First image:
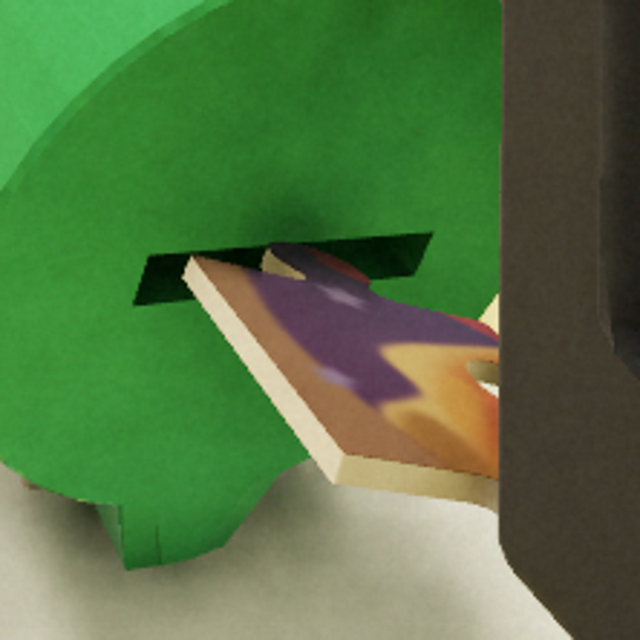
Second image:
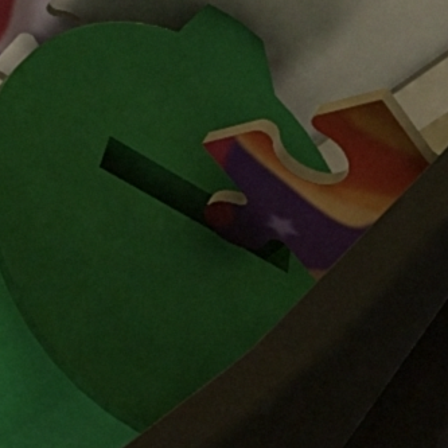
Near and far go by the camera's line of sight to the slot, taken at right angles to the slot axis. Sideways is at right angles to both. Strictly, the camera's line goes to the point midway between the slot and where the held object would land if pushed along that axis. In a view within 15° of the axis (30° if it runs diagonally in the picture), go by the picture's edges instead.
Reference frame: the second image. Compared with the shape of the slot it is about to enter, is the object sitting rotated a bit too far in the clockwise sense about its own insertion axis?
Yes
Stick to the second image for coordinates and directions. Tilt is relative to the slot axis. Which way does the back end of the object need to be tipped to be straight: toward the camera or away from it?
The back end needs to be tipped away from the camera.
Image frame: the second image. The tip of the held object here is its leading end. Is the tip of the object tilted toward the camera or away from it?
away
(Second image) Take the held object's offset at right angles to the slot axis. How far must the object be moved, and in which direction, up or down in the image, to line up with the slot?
3.1 mm up
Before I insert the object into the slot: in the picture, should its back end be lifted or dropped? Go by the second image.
Lifted
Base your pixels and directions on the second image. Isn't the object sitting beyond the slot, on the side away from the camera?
No
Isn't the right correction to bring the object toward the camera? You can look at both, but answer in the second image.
No
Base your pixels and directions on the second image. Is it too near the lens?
Yes
